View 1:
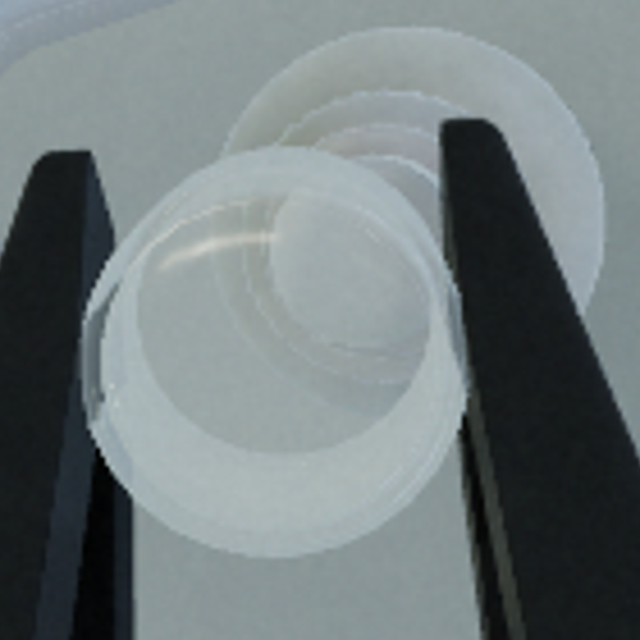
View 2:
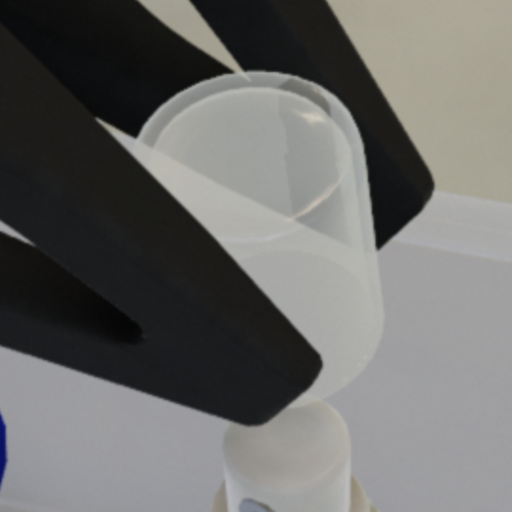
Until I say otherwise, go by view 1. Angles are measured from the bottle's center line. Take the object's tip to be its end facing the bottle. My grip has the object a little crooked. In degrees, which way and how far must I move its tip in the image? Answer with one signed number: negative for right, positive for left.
-5°
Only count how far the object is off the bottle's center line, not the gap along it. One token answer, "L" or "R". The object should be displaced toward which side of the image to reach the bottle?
R
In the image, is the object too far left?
Yes
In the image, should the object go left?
No
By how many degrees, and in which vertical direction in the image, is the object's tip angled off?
3° up
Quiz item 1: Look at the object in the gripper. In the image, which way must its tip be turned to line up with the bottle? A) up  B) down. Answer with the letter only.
B
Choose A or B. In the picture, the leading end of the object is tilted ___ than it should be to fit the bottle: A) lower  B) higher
B
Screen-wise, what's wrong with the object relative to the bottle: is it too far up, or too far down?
It's too far down on the screen.
